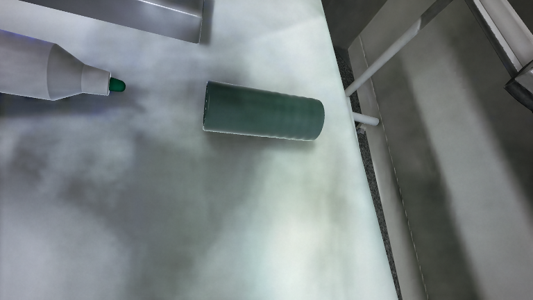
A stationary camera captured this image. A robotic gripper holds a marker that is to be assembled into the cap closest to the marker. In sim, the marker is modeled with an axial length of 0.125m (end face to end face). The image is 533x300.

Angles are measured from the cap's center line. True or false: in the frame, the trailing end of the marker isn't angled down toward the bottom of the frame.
True
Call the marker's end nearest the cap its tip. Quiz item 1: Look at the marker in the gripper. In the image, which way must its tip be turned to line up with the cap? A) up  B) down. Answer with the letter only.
A
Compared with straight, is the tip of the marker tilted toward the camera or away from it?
The tip is tilted 14° away from the camera.
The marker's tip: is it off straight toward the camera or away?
Away, by 14°.
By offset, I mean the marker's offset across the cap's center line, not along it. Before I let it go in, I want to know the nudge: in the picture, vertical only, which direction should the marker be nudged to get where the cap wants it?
Down
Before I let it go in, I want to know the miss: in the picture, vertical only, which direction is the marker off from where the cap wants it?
Up
